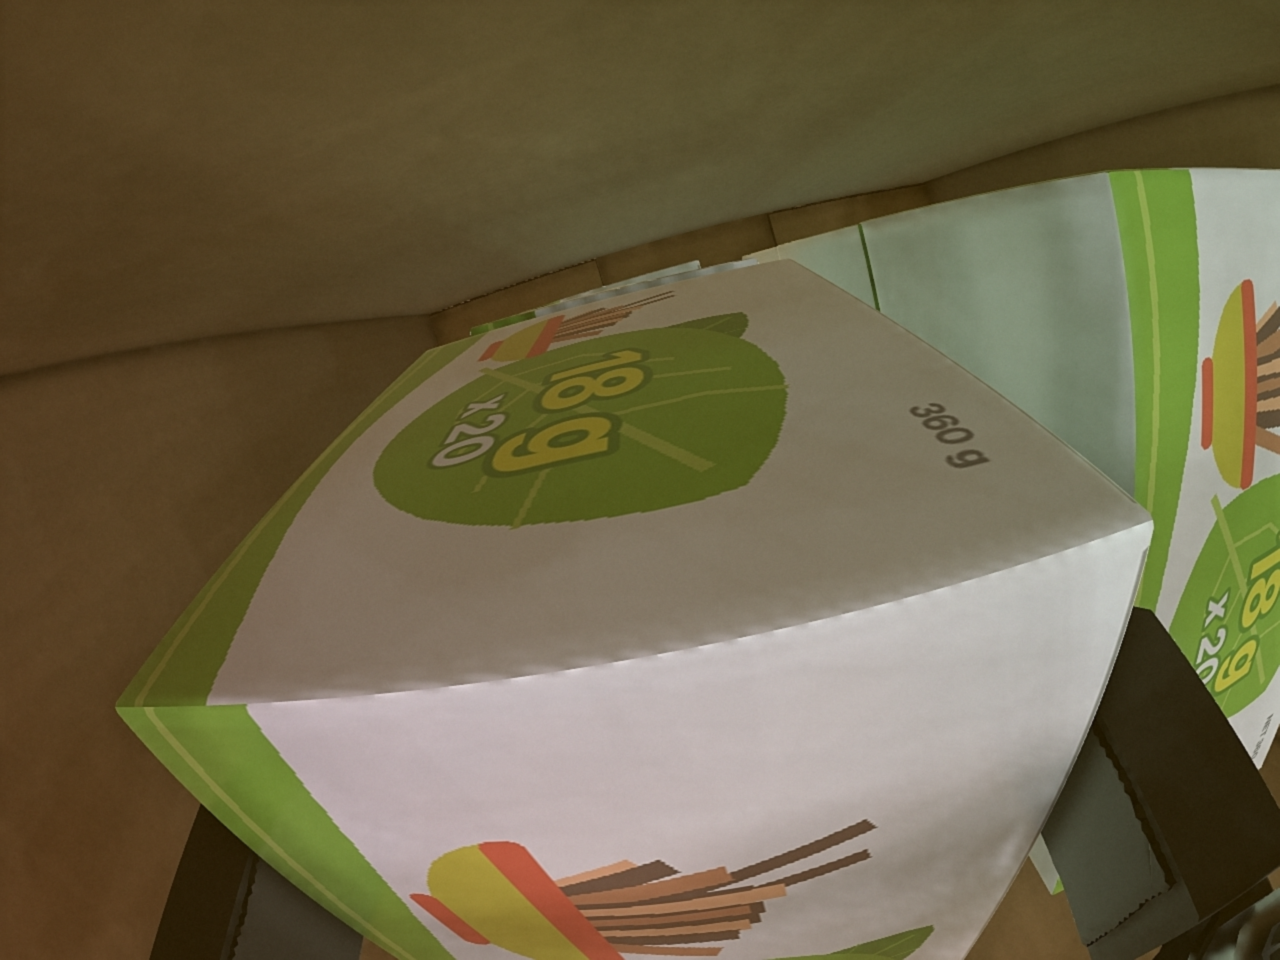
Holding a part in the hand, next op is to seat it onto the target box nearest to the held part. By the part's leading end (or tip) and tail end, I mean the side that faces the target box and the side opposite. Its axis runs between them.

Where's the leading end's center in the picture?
(681, 592)
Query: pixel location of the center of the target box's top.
(676, 555)
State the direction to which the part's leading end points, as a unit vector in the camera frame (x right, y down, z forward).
[-0.01, -0.47, 0.88]
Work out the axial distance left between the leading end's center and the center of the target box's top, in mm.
20 mm
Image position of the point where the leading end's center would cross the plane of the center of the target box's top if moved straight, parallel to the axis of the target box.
(676, 557)
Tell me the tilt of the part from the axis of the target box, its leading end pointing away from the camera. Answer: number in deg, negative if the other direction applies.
-10
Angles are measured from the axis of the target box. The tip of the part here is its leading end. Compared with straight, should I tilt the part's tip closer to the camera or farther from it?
Farther from the camera.
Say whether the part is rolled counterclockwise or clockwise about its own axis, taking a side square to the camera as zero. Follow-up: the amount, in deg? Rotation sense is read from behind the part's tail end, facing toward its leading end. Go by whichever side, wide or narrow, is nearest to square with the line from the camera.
Counterclockwise, 7°
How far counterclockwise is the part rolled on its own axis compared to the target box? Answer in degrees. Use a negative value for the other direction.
0
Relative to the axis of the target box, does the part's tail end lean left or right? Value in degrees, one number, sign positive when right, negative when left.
-1
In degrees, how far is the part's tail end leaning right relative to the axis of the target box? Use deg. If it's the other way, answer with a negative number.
-1
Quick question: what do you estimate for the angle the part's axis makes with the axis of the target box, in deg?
10°
